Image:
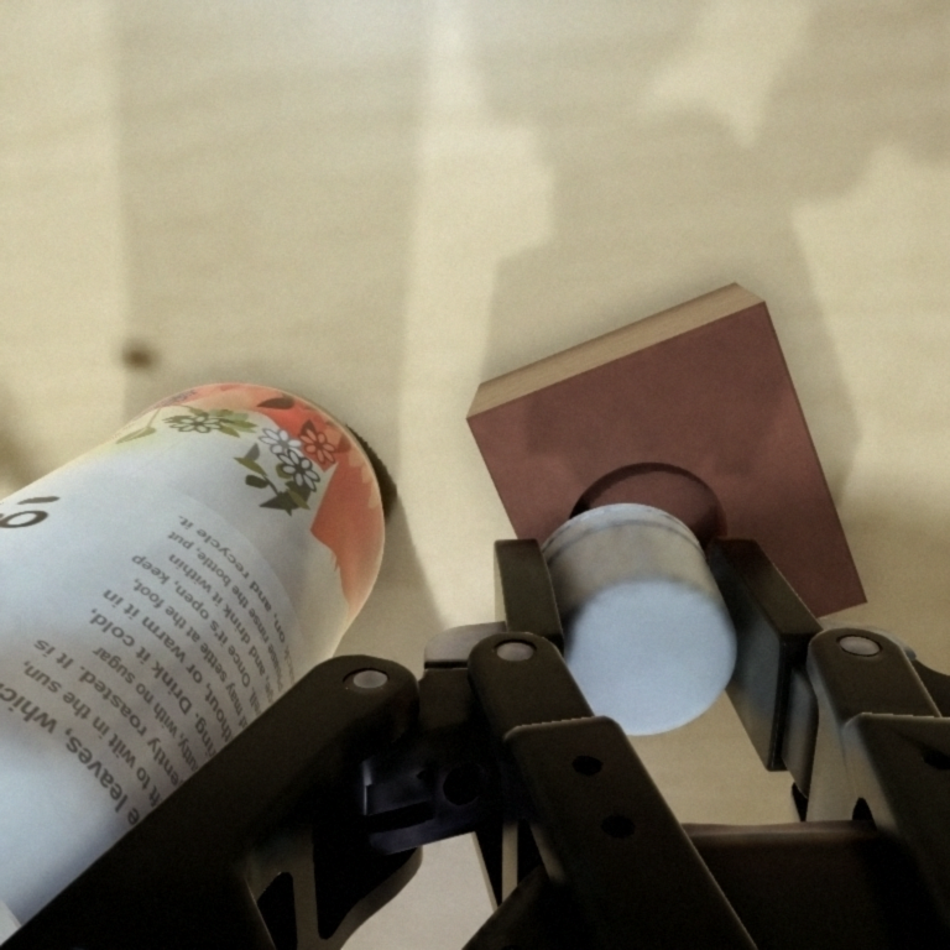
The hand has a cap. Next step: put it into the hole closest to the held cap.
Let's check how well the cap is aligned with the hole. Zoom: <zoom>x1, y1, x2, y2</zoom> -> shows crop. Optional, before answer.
<zoom>390, 350, 750, 710</zoom>
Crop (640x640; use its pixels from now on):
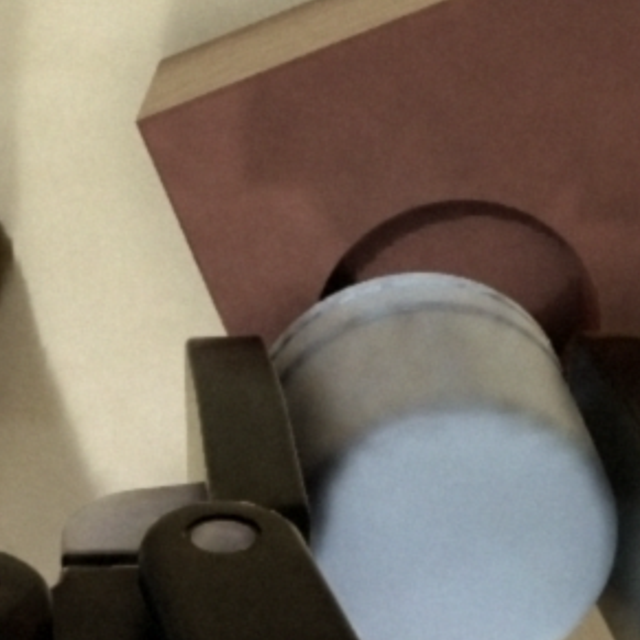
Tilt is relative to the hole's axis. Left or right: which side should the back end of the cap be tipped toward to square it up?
Left
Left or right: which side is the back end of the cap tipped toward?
Right
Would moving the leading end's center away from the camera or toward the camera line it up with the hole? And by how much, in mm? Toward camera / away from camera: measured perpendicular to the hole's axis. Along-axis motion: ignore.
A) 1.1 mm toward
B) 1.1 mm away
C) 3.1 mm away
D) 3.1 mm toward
C
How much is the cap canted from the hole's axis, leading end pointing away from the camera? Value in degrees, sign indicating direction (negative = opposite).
-7
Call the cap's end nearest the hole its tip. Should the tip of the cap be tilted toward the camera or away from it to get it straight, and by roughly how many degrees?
Away from the camera, 7°
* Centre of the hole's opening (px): (455,334)
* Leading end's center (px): (403,413)
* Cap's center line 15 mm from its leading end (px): (430,494)
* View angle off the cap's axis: 31°
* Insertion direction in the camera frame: [0.09, -0.29, 0.95]
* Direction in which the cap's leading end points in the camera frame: [-0.03, -0.39, 0.92]
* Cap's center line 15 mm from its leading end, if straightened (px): (411,478)
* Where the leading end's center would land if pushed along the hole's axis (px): (391,319)
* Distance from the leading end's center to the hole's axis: 7.5 mm
